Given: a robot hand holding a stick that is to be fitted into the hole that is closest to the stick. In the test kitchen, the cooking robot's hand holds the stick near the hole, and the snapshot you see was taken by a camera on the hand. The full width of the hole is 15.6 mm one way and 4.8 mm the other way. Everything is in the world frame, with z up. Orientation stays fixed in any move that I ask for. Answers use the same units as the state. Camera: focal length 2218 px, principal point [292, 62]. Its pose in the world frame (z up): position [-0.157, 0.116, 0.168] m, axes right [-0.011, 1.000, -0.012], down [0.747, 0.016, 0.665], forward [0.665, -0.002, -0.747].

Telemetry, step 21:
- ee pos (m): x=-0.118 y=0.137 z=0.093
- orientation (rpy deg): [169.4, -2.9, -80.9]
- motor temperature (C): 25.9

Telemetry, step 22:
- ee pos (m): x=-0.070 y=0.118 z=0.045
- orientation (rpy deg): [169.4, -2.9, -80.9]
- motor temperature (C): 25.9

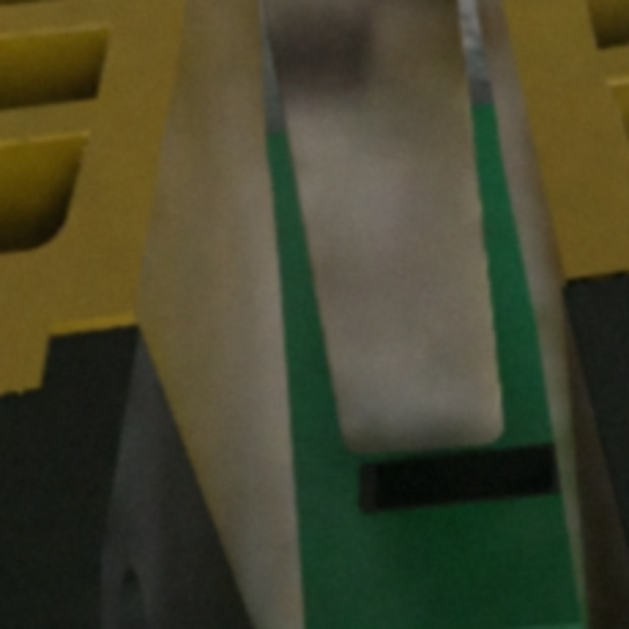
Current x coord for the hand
-0.070
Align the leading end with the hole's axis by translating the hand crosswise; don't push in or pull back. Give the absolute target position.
x=-0.071 y=0.121 z=0.047
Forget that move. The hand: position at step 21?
x=-0.118 y=0.137 z=0.093
